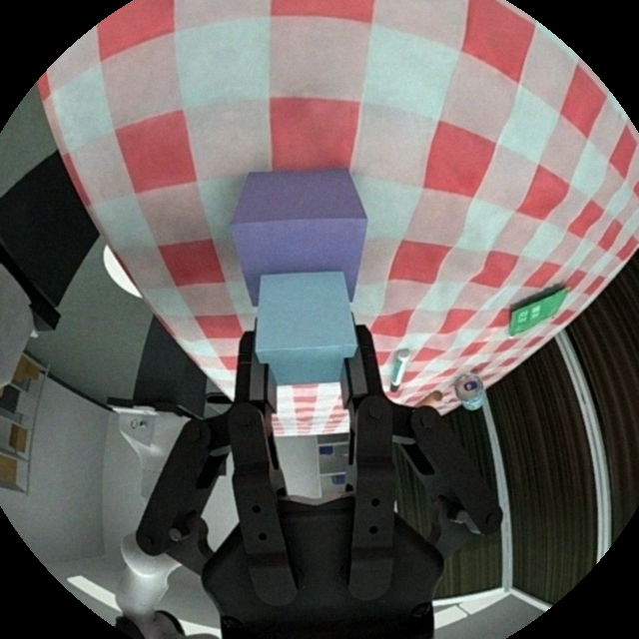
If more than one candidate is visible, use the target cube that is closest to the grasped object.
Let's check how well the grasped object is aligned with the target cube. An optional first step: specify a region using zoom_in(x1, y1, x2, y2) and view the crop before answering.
zoom_in(150, 110, 410, 370)
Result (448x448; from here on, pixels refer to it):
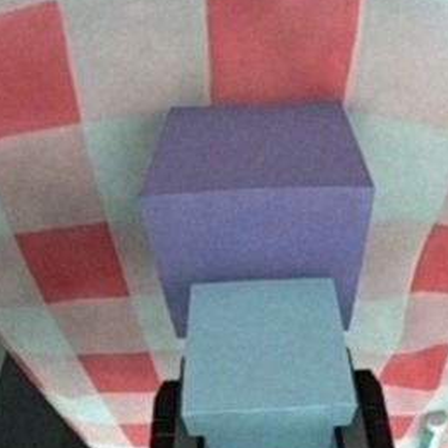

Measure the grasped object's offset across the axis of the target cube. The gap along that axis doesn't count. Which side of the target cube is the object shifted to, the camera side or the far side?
The far side, 18 mm.

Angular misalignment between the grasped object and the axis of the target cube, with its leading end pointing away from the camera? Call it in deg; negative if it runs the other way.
1

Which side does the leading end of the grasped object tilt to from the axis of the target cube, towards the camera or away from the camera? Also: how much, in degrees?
away, 1 degree

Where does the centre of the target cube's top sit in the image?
(259, 274)

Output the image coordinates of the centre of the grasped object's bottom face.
(263, 325)

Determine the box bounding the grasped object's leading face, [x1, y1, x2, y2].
[191, 276, 333, 364]

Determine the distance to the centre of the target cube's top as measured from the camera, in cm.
10.8 cm

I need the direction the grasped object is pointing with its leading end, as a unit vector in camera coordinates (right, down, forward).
[-0.08, -0.82, 0.56]

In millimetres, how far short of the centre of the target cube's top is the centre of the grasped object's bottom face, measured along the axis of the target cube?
2 mm

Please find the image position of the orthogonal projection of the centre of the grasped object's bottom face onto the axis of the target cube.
(260, 280)

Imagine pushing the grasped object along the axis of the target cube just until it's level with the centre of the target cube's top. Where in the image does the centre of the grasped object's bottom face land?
(263, 319)
